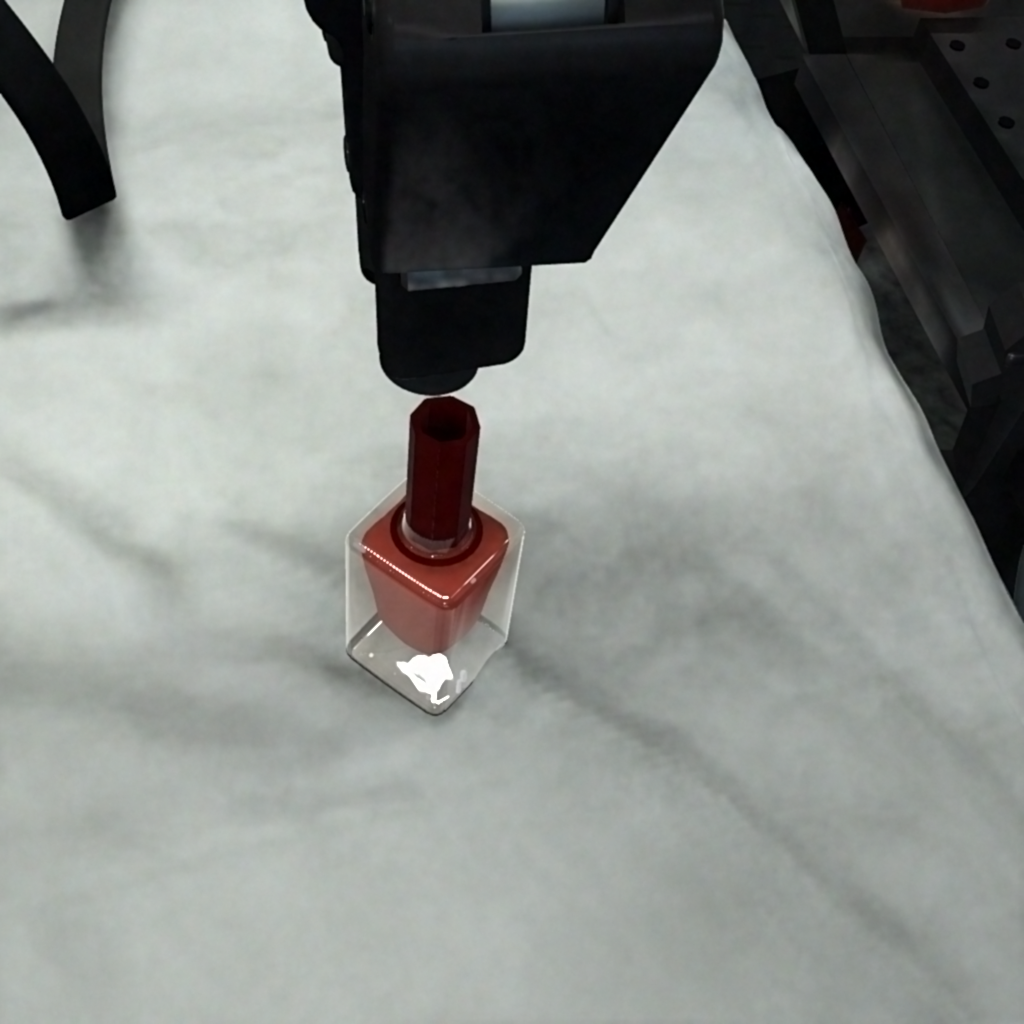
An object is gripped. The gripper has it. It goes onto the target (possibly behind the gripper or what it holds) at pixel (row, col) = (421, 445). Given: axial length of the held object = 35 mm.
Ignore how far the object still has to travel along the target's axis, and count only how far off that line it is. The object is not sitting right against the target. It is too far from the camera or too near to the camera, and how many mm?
Too near to the camera, by 0.7 mm.
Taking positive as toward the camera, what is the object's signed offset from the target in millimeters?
+0.7 mm
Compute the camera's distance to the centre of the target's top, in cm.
24.1 cm
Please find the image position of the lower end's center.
[429, 359]
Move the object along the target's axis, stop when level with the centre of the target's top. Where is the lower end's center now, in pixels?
[425, 422]
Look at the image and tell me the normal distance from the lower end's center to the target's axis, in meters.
0.0036 m
